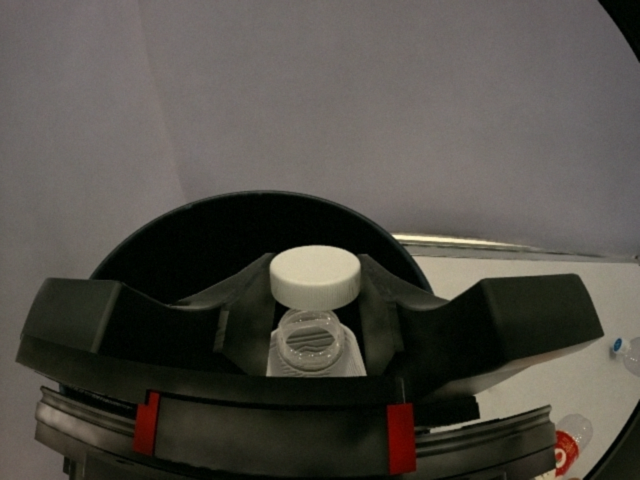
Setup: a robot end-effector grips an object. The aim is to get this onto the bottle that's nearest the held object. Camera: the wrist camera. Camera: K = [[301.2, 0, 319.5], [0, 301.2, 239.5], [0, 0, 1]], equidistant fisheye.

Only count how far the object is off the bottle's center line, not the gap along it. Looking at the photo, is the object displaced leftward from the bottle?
No
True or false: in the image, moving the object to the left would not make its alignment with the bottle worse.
True
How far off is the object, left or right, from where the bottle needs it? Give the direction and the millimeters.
3.9 mm right
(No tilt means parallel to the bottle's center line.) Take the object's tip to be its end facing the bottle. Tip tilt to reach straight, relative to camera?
23° away from the camera.
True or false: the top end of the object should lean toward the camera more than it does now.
True
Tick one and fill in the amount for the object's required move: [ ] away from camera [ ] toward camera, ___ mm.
Away from camera, 1.9 mm
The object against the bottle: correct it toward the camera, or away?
away
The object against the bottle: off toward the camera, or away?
toward the camera
